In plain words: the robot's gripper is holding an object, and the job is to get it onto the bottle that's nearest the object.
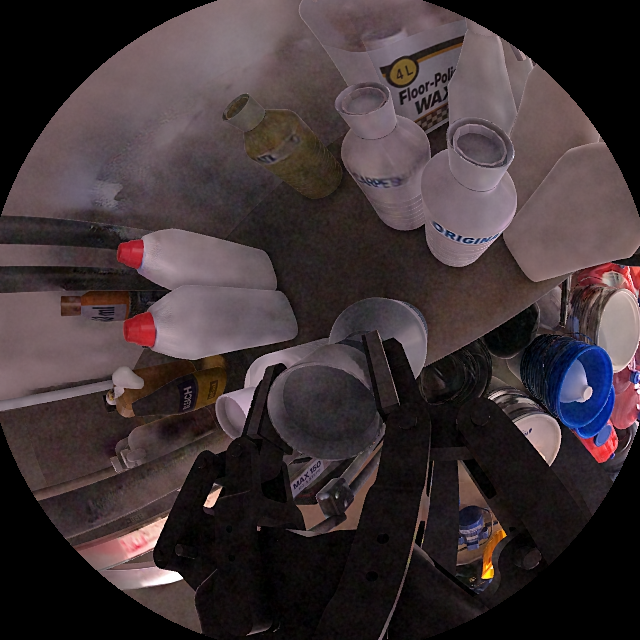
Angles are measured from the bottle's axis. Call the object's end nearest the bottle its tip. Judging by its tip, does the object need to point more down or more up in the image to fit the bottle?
down

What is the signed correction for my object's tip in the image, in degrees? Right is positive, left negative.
12°

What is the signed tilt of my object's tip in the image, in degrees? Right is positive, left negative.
-12°

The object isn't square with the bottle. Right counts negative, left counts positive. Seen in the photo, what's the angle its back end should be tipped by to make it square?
12°

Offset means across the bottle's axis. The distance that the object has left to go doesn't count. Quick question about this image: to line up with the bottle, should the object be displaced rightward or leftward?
It should be displaced leftward.

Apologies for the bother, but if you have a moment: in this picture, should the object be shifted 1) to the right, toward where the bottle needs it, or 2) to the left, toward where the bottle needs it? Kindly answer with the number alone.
2

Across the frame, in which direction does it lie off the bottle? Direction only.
right
